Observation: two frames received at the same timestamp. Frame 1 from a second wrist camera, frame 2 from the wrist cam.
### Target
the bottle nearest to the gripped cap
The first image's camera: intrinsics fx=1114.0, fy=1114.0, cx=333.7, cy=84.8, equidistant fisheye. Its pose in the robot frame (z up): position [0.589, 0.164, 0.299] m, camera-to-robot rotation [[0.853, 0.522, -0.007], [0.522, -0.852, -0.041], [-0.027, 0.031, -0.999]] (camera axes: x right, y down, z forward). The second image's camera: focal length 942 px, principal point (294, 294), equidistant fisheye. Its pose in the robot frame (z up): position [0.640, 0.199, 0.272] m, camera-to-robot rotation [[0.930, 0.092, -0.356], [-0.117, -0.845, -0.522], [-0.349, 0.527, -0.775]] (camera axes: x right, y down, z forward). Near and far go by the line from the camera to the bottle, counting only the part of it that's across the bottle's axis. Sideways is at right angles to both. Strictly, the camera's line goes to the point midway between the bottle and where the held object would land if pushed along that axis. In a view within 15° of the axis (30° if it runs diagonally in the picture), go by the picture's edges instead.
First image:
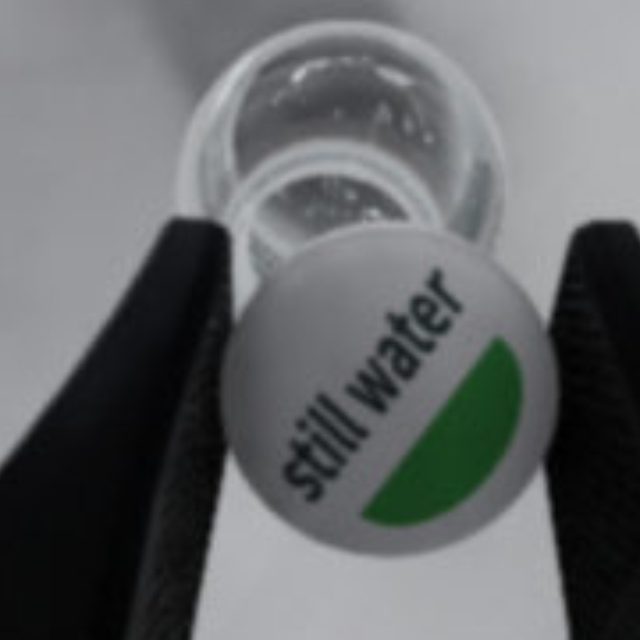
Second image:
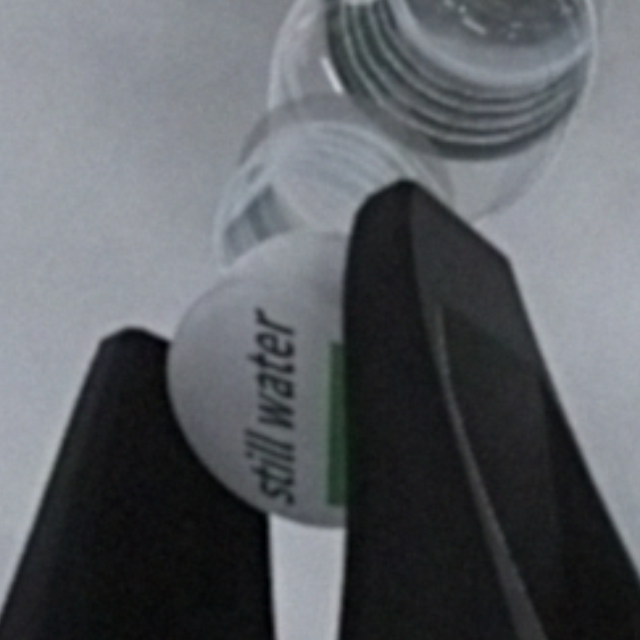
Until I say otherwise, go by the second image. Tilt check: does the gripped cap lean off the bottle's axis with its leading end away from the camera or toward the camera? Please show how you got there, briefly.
If it were straight, the gripped cap would be seen about 41° from end-on
It's seen about 38° from end-on
Its tail end leans 41 - 38 = 3° toward the camera, so its leading end points away from the camera
So: Away
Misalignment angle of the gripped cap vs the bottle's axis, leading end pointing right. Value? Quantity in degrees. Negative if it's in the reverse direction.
7
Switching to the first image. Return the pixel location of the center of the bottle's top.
(329, 273)
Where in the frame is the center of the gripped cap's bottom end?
(387, 376)
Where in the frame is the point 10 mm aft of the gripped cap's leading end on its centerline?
(389, 394)
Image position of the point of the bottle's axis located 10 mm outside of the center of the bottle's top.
(325, 292)
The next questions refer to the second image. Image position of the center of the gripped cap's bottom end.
(337, 359)
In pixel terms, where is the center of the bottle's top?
(299, 263)
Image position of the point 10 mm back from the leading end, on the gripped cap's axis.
(299, 405)
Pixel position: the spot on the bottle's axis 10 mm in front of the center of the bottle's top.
(269, 306)
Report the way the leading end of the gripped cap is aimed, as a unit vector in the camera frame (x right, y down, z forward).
[0.43, -0.42, 0.80]
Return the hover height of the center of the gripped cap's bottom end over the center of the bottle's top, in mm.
14.1 mm
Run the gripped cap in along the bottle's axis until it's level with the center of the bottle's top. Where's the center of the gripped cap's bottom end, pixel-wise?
(373, 293)
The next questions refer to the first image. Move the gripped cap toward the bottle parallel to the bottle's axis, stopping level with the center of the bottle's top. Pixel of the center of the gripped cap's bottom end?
(385, 340)
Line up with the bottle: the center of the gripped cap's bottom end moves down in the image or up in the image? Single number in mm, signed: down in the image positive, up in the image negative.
-7.8
